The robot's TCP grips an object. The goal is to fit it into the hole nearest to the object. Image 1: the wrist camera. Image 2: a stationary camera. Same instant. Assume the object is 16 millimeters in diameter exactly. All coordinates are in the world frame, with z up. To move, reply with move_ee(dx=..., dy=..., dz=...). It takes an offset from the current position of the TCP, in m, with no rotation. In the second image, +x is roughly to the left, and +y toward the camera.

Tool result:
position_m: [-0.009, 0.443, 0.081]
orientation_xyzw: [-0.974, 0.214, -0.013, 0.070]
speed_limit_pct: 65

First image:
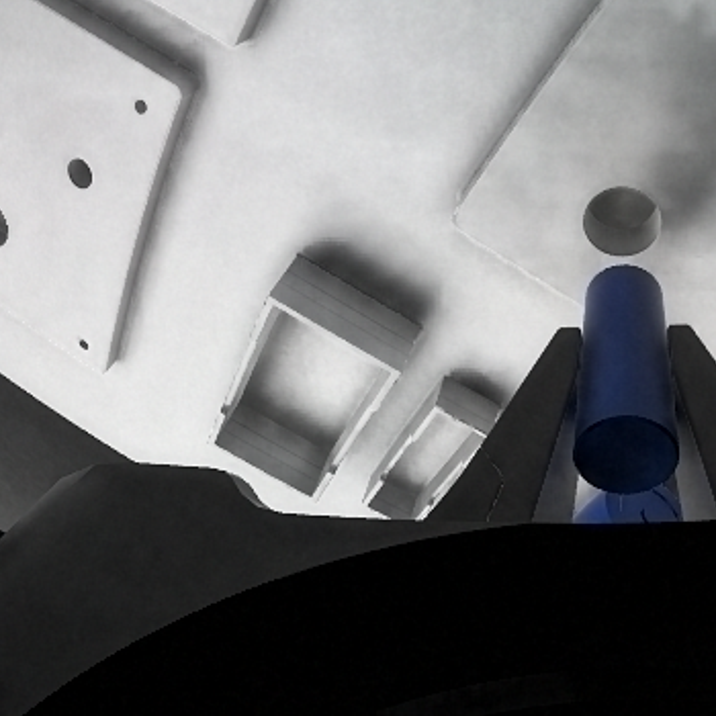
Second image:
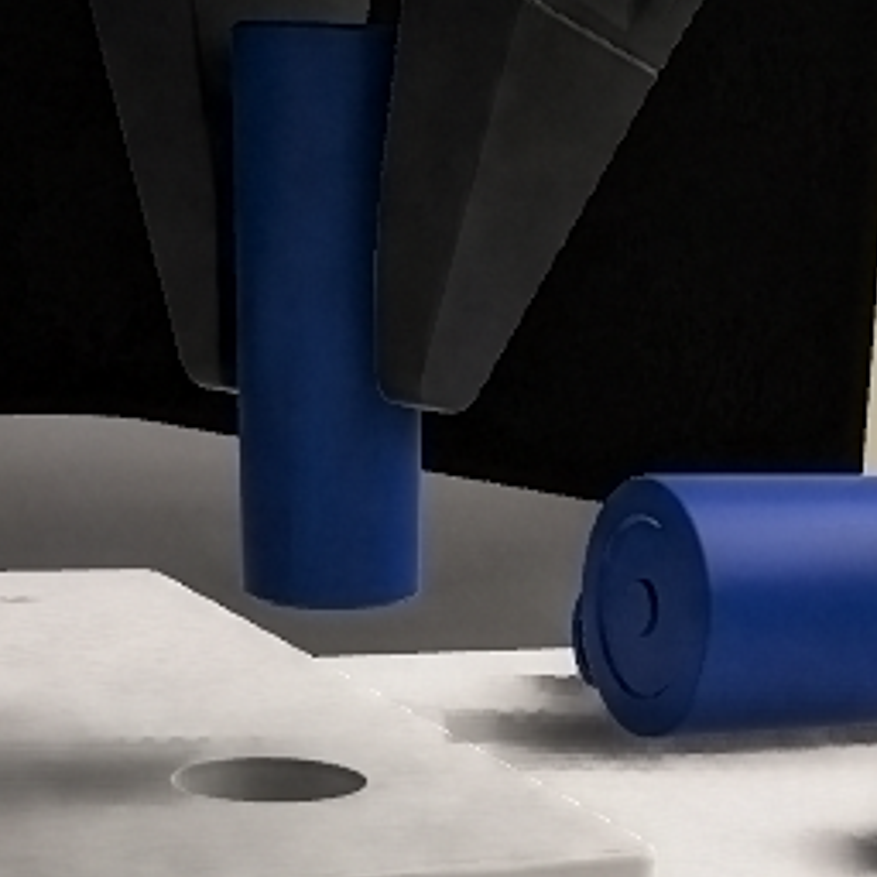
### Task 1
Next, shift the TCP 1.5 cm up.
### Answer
move_ee(dx=0.000, dy=0.000, dz=0.015)
